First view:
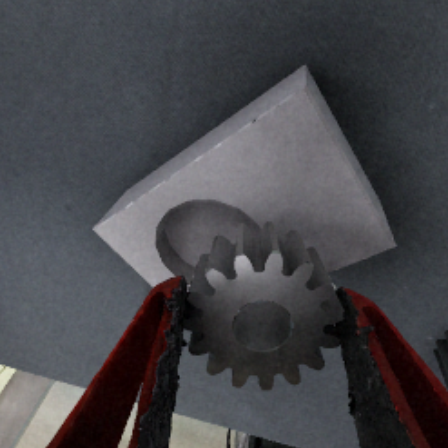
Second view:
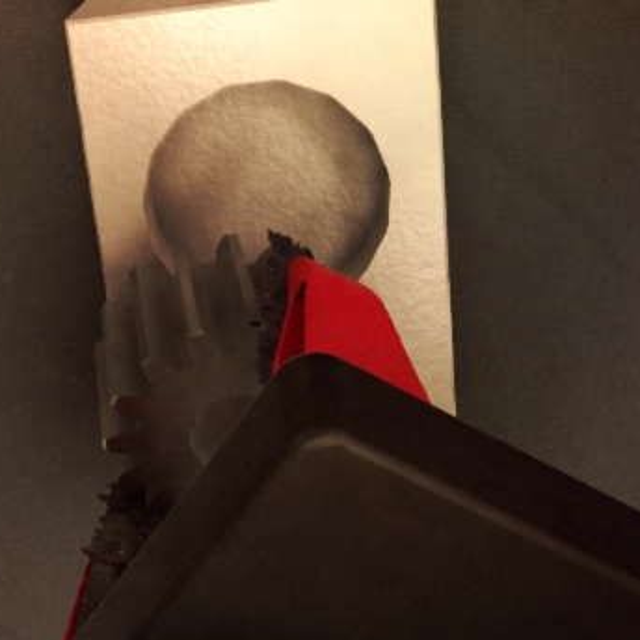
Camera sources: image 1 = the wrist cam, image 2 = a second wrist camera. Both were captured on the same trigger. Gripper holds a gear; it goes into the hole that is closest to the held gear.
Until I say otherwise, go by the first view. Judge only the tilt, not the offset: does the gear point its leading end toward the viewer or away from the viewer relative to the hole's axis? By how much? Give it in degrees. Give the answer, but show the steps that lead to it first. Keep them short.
Leading end at [259, 282]
20 mm back along its center line: [261, 316]
If it were straight, that would be at [251, 331]
The difference has a component of 14.3 px toward the viewer
At about 2.42 px/mm, that's 14.3 / 2.42 = 5.9 mm
Its rear end leans asin(5.9 / 20) = 17° that way, so its leading end points away from the viewer
Answer: Away, 17°

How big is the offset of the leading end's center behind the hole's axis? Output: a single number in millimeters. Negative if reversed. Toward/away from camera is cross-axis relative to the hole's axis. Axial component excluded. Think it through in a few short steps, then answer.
The first view: leading end at [259, 282], hole at [211, 250]
The second view: leading end at [217, 337], hole at [265, 203]
Let g be the gap along the axis, d the offset away from the first view's camera, and s the offset to the right in the first view
s ≈ 19.2 mm
In the first view it looks 4.8 mm out along the axis: 0.64 g + 0.76 d - 0.09 s = 4.8
In the second view it looks 23.3 mm out along the axis: 0.29 g - 0.6 d + 0.75 s = 23.3
Solving: g = 17.7 mm, d = -6.3 mm
Answer: -6.3

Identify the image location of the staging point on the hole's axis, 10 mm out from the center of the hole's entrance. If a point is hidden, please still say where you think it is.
[205, 267]

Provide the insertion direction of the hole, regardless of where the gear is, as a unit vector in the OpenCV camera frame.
[0.15, -0.58, 0.80]

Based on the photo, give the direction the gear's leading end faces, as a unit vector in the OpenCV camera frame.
[0.02, -0.34, 0.94]

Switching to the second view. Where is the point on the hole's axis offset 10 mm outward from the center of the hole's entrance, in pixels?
[264, 220]

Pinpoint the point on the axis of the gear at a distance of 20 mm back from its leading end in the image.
[234, 412]

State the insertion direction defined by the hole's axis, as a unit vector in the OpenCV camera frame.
[0.10, -0.38, 0.92]

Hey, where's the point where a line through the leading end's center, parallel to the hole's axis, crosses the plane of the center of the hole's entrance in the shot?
[222, 300]

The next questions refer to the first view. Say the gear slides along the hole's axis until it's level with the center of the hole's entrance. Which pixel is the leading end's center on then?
[264, 250]

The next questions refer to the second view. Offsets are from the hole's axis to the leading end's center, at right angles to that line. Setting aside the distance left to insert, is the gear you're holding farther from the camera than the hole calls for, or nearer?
Farther

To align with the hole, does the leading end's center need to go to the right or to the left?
Right

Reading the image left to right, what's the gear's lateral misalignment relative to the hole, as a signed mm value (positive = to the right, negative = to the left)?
-6.1 mm
